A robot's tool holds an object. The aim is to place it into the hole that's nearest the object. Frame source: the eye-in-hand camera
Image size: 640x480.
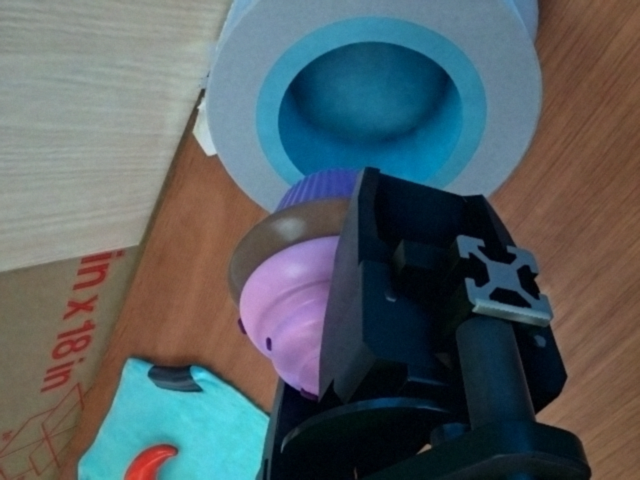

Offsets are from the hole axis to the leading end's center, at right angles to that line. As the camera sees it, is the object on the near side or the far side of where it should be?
the far side
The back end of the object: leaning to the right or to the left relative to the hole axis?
right
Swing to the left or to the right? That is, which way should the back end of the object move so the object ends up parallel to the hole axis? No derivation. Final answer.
left
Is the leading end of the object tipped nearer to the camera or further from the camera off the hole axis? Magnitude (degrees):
0 degrees
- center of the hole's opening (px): (370,128)
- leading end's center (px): (339,211)
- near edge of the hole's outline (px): (371,41)
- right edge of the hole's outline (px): (463,127)
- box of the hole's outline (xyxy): [278, 42, 463, 196]
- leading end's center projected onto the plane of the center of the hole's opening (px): (341,138)
